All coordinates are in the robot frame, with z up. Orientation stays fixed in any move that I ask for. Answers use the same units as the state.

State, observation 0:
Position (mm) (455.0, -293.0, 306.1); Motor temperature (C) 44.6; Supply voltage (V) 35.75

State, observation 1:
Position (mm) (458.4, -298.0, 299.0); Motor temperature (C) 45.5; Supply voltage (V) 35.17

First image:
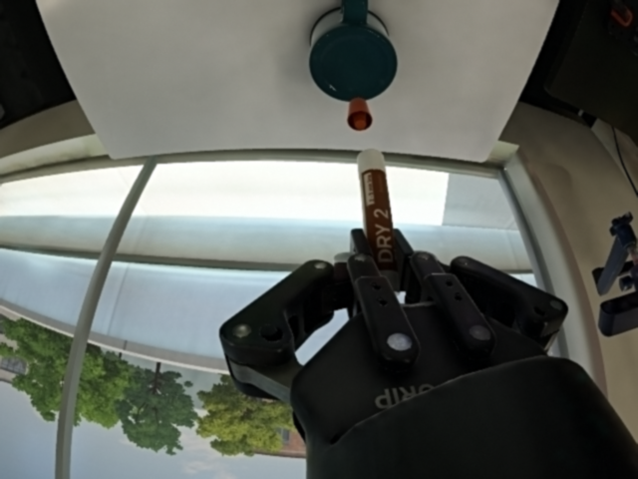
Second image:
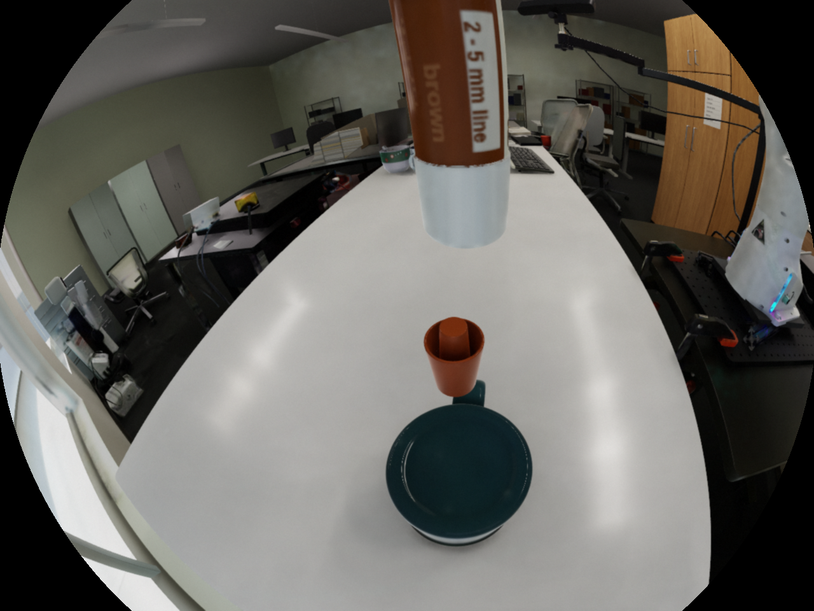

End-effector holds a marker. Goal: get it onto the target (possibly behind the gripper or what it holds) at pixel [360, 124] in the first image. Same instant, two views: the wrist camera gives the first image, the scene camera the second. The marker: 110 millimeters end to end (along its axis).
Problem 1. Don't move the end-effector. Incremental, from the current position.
(0.0, 0.0, 0.0)
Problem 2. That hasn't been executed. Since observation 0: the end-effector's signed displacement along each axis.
(3.4, -5.0, -7.1)
